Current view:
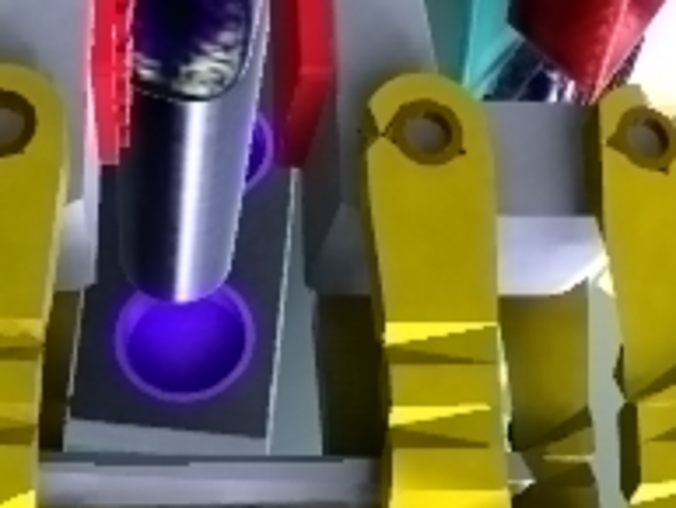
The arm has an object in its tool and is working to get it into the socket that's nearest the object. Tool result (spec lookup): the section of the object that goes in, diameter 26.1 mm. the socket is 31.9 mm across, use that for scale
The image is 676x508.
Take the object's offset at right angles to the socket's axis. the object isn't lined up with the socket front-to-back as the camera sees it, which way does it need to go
forward, toward the camera
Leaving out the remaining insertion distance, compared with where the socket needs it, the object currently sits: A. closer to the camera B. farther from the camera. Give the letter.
B
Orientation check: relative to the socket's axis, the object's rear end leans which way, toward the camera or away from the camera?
Toward
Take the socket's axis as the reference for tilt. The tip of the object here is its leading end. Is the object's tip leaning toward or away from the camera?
It's leaning away from the camera.
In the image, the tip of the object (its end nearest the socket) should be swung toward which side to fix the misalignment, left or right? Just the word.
right
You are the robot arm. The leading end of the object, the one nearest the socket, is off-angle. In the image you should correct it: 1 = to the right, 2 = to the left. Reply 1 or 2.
1
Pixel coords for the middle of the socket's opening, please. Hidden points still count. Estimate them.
(184, 335)
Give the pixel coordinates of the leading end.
(175, 255)
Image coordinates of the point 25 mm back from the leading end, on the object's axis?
(178, 203)
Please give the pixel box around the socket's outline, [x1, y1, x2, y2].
[122, 279, 246, 394]
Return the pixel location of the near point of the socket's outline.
(194, 393)
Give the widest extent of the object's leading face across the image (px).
111
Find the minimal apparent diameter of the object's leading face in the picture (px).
99
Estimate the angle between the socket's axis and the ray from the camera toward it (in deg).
23
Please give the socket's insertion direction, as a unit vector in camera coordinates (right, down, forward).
[0.11, 0.55, 0.83]
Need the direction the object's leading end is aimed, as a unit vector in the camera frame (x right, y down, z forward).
[0.00, 0.54, 0.84]
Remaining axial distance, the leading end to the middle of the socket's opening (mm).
31.5 mm
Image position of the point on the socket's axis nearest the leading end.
(174, 282)
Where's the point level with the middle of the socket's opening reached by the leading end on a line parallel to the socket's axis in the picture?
(185, 310)
